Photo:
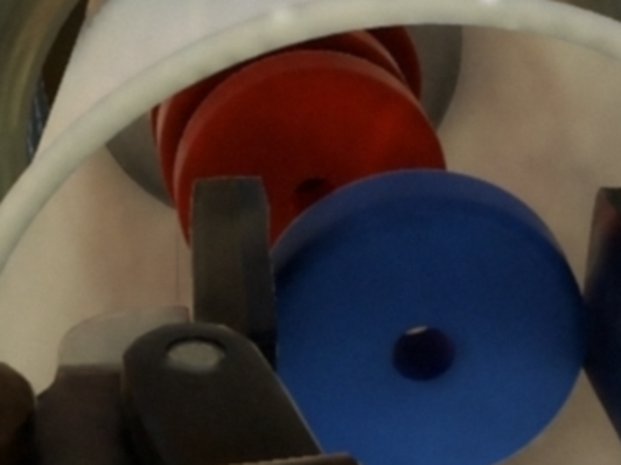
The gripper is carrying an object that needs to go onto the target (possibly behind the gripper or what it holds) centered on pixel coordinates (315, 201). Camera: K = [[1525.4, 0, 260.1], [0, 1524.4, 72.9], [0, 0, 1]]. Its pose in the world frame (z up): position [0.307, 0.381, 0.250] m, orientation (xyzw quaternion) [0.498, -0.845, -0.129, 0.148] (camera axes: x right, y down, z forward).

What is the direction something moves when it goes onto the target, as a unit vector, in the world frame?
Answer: [0.00, 0.00, -1.00]

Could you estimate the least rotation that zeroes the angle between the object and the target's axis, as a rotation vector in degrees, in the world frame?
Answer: [4, 0, 0]

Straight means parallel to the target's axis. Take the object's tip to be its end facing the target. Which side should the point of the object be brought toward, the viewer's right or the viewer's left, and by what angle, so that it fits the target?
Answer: The viewer's left, 4.4°

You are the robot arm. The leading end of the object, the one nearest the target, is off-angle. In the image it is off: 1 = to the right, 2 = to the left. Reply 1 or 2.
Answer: 1
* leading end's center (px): (410, 306)
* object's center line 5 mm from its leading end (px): (416, 330)
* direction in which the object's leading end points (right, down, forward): [-0.05, -0.39, 0.92]

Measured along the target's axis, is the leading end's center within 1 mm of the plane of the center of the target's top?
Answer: no
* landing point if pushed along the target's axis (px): (360, 188)
